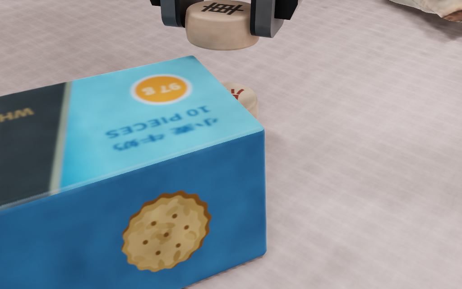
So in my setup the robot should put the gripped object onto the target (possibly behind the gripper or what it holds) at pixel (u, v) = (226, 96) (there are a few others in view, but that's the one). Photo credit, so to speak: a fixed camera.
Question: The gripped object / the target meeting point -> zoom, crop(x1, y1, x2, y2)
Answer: crop(70, 0, 310, 240)
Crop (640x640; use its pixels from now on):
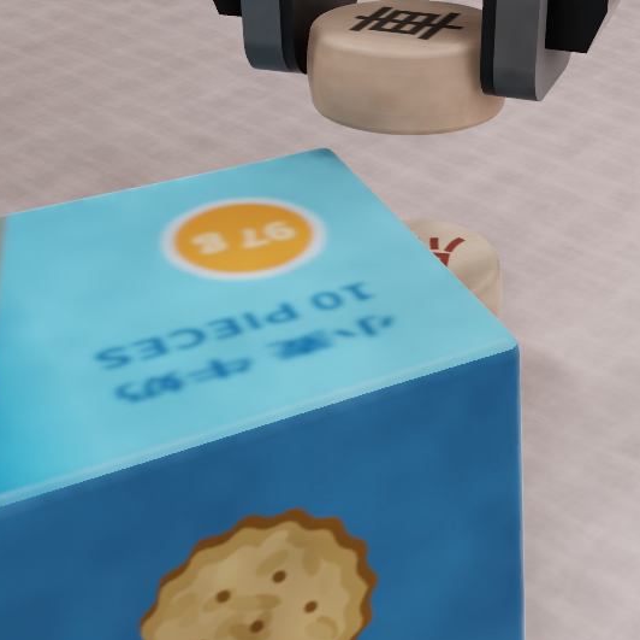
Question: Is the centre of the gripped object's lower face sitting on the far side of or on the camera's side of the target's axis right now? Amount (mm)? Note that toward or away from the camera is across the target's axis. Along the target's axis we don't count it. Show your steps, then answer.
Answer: Lower end at (408, 105), target at (417, 257)
Gap along the axis ≈ 30.1 mm
Pushed straight on, it lands at (408, 305)
Its miss has a component of 47.7 px towards the camera
Scale that way ≈ 3.72 px/mm
Offset = 47.7 / 3.72 = 12.8 mm
Answer: 12.8 mm to the camera's side
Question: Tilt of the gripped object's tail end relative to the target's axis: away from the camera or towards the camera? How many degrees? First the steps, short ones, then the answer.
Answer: If it were straight, the gripped object would be seen about 65° from end-on
It's seen about 72° from end-on
Its tail end leans 72 - 65 = 7° away from the camera, so its lower end points towards the camera
Answer: 7 deg away
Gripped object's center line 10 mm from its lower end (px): (408, 26)
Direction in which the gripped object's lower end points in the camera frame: [-0.01, 0.87, 0.50]
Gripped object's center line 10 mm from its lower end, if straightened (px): (408, 29)
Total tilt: 7 deg
